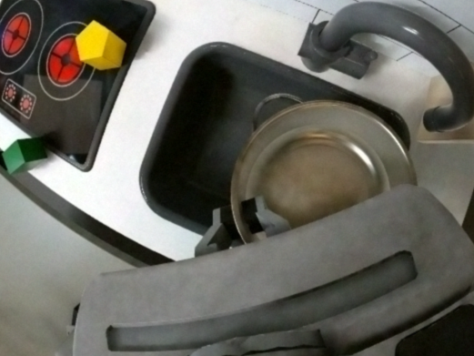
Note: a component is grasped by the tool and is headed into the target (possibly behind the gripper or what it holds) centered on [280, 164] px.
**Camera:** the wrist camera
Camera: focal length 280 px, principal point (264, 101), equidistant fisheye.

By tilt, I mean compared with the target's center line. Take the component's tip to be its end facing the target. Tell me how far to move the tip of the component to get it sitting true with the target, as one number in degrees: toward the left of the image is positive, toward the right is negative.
5°

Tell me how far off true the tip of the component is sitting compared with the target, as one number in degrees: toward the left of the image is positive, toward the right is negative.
-5°

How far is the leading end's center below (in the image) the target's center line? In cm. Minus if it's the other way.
+2.3

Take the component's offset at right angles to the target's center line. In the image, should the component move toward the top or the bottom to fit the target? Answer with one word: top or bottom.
top

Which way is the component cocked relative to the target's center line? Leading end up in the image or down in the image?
Down

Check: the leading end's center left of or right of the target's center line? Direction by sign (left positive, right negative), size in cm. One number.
-2.7

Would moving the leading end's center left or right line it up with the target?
Left

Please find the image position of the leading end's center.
(318, 196)

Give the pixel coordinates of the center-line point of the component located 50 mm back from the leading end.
(328, 191)

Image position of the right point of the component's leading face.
(375, 191)

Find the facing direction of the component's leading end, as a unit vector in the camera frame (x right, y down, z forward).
[0.05, 0.39, 0.92]

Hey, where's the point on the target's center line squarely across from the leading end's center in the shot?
(284, 169)

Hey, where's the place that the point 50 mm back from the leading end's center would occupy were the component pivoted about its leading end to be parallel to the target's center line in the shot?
(335, 212)
